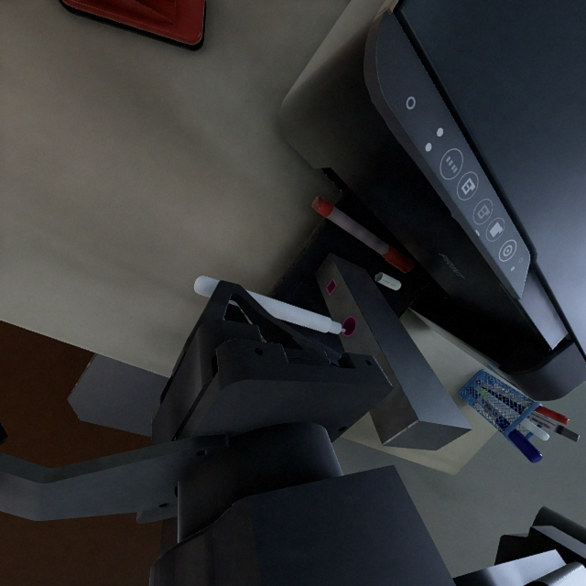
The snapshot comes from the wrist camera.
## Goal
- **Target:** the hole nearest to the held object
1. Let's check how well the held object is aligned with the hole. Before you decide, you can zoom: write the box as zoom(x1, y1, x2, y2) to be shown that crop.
zoom(270, 290, 370, 390)
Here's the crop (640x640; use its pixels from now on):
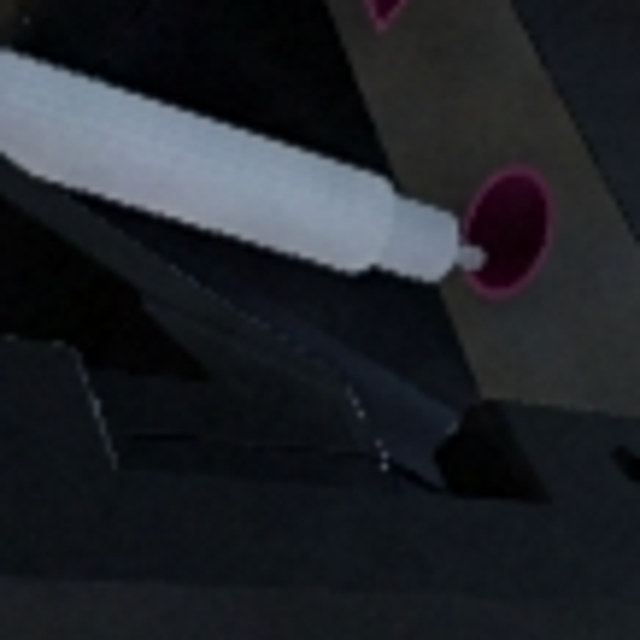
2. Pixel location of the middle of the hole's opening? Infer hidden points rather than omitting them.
(506, 231)
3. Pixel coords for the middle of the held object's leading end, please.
(482, 261)
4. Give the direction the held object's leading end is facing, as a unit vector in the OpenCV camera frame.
[0.86, 0.31, 0.41]
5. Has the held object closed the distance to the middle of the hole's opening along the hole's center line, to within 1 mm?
no
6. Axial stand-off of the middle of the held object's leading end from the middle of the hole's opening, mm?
4 mm
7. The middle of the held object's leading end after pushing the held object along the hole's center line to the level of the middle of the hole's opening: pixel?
(505, 268)
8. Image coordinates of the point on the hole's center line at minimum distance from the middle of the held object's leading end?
(482, 223)
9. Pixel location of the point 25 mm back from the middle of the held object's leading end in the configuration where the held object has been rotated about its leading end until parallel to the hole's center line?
(318, 208)
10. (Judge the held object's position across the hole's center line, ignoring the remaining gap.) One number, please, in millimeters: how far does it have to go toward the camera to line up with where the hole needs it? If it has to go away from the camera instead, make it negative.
-2 mm
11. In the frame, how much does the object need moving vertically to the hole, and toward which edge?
4 mm, toward the top edge
